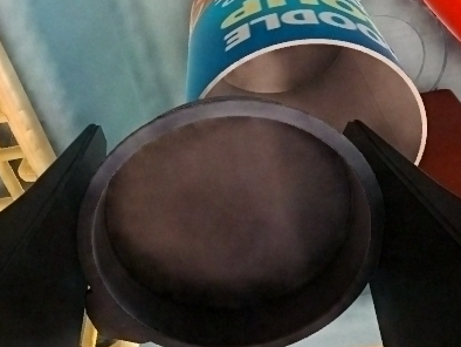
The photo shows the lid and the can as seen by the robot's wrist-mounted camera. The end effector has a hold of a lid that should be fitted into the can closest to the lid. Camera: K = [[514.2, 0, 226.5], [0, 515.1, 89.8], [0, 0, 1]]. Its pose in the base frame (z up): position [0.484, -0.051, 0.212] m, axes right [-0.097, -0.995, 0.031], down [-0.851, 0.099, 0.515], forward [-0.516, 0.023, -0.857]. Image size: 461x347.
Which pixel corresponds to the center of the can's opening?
(304, 149)

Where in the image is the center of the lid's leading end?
(230, 211)

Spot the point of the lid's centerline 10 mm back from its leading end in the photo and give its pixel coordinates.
(232, 238)

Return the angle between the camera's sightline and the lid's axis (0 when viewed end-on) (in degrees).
35.5 degrees

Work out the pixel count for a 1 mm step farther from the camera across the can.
3.1

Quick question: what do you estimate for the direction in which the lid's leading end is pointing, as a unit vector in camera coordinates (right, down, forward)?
[-0.05, -0.38, 0.92]

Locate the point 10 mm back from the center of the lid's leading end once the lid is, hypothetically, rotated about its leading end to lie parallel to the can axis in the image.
(231, 243)

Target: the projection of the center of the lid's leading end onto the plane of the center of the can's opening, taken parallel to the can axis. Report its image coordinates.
(228, 169)

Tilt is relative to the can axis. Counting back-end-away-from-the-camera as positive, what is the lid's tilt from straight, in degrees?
-8.5 degrees

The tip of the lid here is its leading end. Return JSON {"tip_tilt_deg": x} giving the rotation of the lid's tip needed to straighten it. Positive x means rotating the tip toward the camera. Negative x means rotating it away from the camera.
{"tip_tilt_deg": 8.5}

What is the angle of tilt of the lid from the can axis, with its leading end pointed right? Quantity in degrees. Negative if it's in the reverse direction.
-2.7

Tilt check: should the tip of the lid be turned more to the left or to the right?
right

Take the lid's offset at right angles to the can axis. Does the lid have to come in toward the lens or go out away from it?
in

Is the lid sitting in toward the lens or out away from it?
out

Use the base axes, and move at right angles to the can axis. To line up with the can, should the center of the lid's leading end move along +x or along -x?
+x

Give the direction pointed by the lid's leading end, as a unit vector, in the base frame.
[-0.15, 0.04, -0.99]

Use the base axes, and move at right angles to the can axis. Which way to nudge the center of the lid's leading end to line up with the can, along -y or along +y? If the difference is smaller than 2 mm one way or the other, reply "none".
-y

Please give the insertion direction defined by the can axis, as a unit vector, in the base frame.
[0.00, 0.00, -1.00]

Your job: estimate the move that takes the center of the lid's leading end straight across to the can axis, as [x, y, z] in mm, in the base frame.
[4.3, -20.0, 0.0]

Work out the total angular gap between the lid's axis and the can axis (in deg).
9.0 degrees
